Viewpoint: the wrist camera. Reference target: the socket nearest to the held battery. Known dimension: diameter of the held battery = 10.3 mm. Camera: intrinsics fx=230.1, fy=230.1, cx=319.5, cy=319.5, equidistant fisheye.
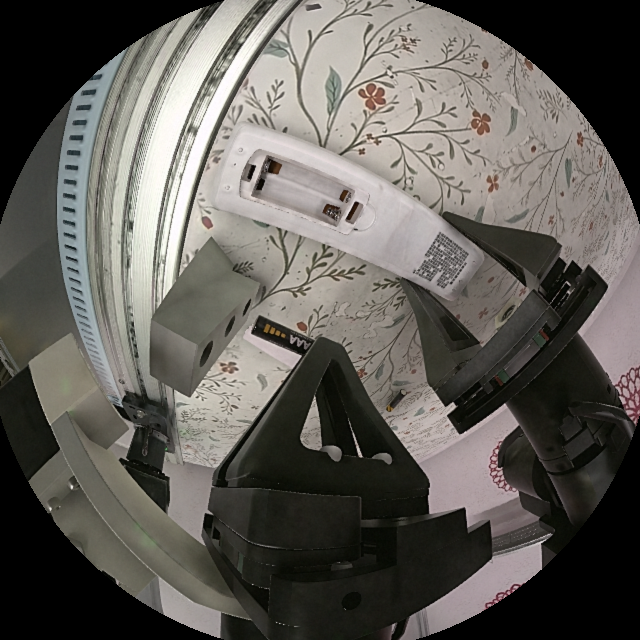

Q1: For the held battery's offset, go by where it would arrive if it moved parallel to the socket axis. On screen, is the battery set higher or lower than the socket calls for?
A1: higher

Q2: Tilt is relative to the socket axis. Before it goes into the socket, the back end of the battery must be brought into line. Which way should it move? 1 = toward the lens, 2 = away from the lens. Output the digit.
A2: 1
